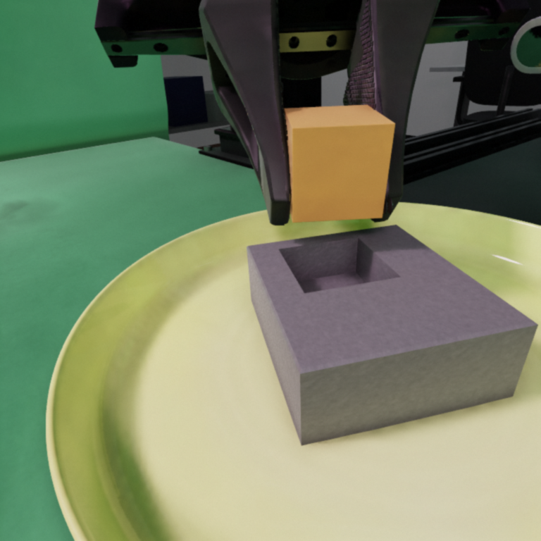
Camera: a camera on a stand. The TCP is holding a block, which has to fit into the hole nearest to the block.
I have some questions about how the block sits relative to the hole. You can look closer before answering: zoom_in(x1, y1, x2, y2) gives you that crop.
zoom_in(220, 50, 500, 330)
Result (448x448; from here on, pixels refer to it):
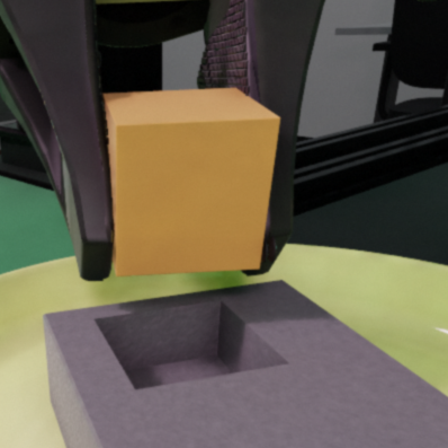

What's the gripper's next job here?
Tilt the block's upper end 4° away from the camera, pivoting on its leading end. Turn it 10° counterclockwise, as seen from its upper end. Move the block 2 mm right and 19 mm towards the camera. Then guide it straight in.

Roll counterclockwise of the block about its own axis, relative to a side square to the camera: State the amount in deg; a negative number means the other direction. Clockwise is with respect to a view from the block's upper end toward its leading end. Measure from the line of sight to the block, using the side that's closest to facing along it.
12
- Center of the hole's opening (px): (183,339)
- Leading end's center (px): (174,244)
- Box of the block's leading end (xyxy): [103, 217, 259, 277]
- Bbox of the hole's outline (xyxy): [93, 300, 289, 389]
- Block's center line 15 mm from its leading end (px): (178,177)
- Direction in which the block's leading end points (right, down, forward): [0.03, 0.84, 0.54]
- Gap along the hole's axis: 14 mm
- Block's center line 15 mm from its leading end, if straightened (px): (176,176)
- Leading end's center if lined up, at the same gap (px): (185,275)
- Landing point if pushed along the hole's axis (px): (173,302)
